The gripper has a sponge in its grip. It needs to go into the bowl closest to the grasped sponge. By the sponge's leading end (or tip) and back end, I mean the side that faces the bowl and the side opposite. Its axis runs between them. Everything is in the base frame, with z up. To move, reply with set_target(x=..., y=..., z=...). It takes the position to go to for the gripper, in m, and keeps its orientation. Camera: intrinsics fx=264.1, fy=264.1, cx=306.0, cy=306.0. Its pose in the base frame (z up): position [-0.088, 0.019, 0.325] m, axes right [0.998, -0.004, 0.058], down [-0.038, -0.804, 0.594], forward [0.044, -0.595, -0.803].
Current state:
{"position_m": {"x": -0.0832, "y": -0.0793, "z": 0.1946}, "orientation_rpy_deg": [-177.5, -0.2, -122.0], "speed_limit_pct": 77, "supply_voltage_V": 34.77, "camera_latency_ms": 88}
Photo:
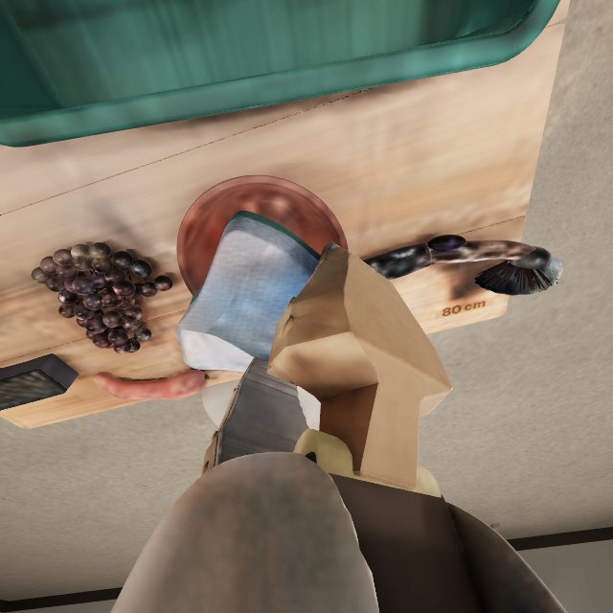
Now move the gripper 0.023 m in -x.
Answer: set_target(x=-0.1062, y=-0.0793, z=0.1946)

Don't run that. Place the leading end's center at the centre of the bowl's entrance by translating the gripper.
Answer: set_target(x=-0.1127, y=-0.0960, z=0.1253)

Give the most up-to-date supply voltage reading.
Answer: 34.77 V
